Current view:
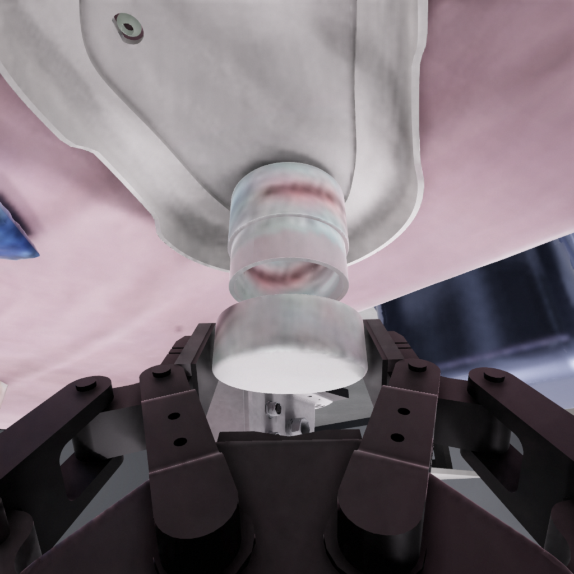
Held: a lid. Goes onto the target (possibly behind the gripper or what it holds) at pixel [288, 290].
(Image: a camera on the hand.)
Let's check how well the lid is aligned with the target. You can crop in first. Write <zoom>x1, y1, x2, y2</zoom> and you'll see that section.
<zoom>170, 150, 410, 390</zoom>
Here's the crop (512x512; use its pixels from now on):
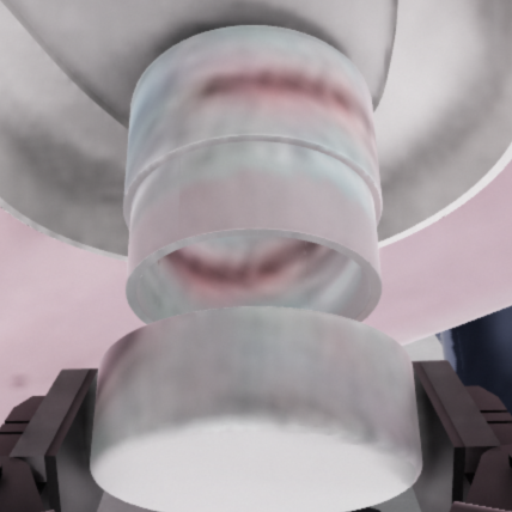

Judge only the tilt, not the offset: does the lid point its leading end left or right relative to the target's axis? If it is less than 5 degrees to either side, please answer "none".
none

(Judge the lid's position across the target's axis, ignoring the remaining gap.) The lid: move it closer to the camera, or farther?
Closer

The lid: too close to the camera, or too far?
Too far

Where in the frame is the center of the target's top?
(253,299)

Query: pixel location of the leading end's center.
(255,377)

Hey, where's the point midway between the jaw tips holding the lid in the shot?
(256,420)

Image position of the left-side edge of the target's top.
(125,301)

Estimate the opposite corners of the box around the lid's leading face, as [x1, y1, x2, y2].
[98, 305, 412, 429]

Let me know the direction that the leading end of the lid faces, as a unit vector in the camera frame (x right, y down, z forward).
[0.00, -0.88, 0.48]

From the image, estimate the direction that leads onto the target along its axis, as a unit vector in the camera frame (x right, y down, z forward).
[-0.01, -0.88, 0.48]

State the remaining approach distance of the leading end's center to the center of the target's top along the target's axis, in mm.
12.0 mm

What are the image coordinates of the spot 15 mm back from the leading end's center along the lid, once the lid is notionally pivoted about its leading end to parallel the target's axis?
(256,459)

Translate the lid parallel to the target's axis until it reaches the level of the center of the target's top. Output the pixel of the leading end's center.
(254,317)
